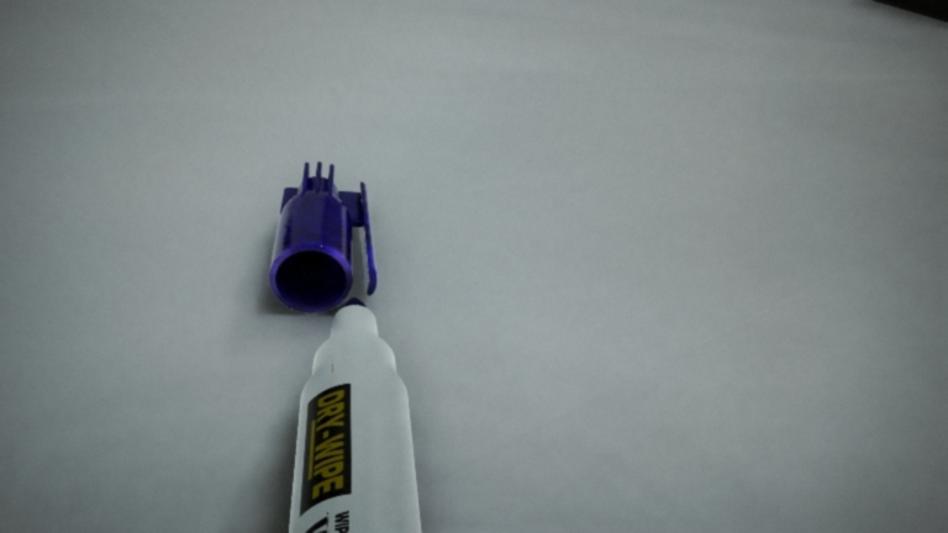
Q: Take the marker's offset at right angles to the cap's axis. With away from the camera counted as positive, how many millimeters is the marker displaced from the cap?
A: -4.1 mm
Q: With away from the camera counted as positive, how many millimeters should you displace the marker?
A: 4.1 mm
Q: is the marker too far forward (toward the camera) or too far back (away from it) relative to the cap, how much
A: too far forward, 4.1 mm
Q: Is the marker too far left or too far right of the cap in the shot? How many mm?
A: Right, 7.8 mm
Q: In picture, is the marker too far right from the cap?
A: Yes
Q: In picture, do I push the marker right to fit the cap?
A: No
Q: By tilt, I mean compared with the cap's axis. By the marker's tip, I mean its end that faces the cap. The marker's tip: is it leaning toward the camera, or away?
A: away
